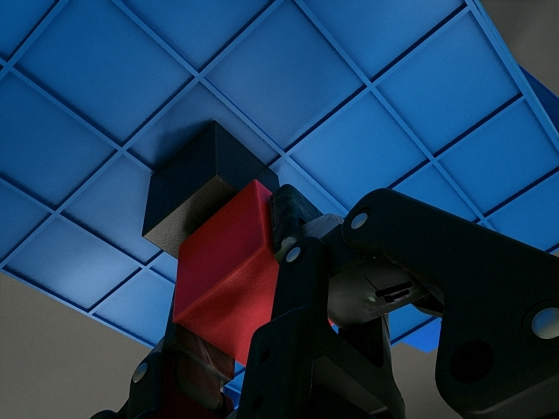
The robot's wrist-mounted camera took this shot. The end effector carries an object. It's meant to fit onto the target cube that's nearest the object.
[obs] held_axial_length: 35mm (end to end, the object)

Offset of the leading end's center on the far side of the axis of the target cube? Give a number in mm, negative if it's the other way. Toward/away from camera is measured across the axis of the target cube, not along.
1.3

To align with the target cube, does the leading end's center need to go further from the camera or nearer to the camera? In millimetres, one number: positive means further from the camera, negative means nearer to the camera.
-1.3

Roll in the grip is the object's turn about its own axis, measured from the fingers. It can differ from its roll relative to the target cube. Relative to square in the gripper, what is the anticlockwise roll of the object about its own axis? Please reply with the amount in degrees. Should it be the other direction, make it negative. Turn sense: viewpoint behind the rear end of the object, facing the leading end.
0.1

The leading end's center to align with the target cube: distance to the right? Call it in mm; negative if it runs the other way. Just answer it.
-12.3

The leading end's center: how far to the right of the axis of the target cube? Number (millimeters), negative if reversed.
12.3

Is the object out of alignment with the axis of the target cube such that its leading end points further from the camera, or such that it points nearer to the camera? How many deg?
5.7° further

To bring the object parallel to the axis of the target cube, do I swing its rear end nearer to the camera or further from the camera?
Further

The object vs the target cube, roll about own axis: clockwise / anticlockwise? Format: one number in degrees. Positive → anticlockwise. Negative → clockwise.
0.8

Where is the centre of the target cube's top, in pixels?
[216, 235]

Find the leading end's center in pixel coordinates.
[253, 242]

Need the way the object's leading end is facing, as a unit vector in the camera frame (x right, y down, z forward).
[-0.11, -0.54, 0.84]
